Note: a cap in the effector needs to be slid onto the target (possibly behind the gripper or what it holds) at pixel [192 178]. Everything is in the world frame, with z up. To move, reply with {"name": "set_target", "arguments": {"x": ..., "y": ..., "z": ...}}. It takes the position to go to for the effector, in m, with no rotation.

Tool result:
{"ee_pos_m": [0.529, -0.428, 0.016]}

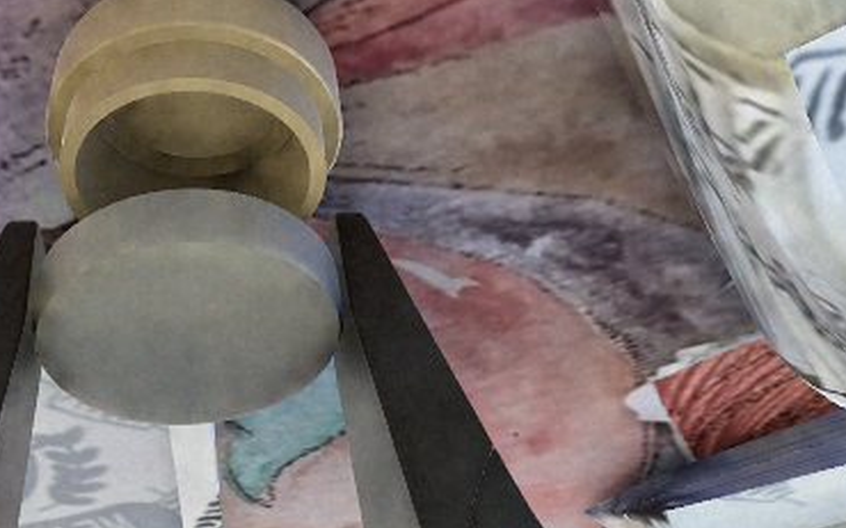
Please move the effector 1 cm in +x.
{"name": "set_target", "arguments": {"x": 0.539, "y": -0.428, "z": 0.016}}
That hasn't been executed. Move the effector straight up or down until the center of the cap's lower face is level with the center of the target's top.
{"name": "set_target", "arguments": {"x": 0.529, "y": -0.428, "z": 0.012}}
